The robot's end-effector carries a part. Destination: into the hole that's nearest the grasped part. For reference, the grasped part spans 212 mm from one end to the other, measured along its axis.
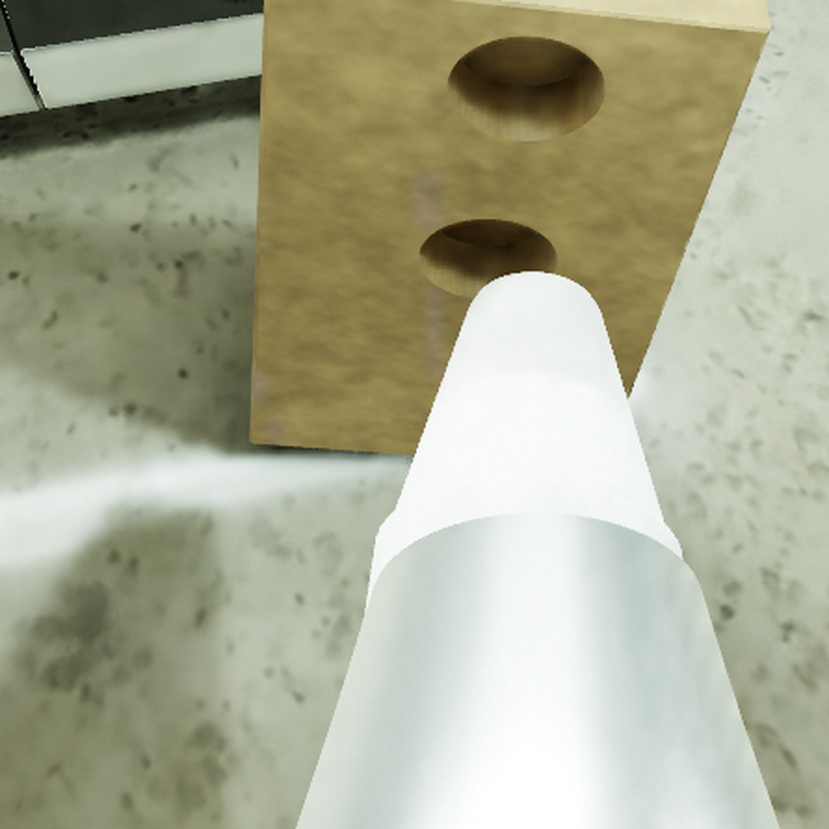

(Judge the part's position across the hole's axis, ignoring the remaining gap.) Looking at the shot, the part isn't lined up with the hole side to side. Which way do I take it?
Left
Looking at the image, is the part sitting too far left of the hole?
No
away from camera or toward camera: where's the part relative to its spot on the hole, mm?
away from camera, 11 mm
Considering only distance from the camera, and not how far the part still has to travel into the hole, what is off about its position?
It is too far from the camera
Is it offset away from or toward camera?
Away
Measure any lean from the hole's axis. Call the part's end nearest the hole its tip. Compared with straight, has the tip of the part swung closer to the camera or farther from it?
farther
